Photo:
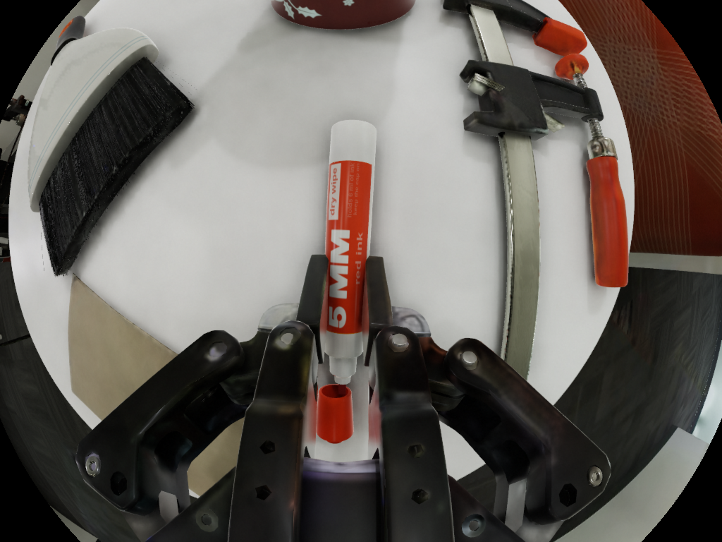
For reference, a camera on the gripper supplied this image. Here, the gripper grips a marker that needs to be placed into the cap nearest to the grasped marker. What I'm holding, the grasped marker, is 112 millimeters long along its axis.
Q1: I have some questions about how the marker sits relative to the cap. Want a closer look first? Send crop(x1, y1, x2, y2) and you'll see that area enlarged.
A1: crop(290, 320, 390, 420)
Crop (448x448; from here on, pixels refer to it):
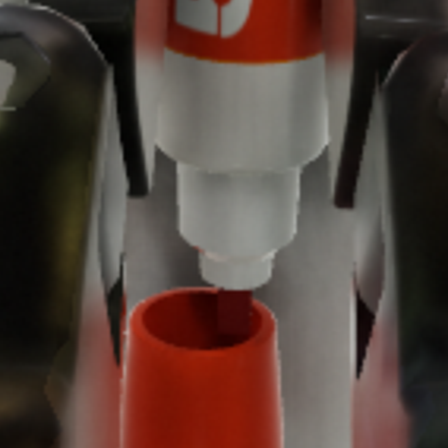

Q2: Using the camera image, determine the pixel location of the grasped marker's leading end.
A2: [234, 325]

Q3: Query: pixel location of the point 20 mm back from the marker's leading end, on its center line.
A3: [239, 145]

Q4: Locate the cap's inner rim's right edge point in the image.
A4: [262, 321]

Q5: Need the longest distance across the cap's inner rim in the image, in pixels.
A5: 120 px

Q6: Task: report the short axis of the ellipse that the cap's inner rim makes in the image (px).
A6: 58 px

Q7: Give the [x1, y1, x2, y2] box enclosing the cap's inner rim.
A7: [142, 291, 262, 350]

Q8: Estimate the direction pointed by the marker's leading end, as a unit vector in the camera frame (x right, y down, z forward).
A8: [-0.05, 0.99, 0.11]

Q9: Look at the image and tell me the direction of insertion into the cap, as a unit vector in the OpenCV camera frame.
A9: [-0.04, 1.00, 0.08]

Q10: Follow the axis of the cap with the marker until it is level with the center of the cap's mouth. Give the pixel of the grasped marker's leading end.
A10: [234, 331]

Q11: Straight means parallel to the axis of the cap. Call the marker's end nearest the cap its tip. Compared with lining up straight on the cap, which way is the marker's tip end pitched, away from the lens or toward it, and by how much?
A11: Away from the lens, 2°

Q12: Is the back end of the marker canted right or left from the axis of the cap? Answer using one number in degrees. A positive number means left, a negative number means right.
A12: 0

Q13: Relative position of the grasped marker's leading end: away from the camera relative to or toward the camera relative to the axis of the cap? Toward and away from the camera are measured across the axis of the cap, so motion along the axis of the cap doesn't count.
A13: toward

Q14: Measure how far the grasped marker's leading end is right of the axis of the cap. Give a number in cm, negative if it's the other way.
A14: 0.3

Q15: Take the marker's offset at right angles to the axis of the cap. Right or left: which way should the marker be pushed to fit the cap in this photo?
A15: It should be pushed to the left.
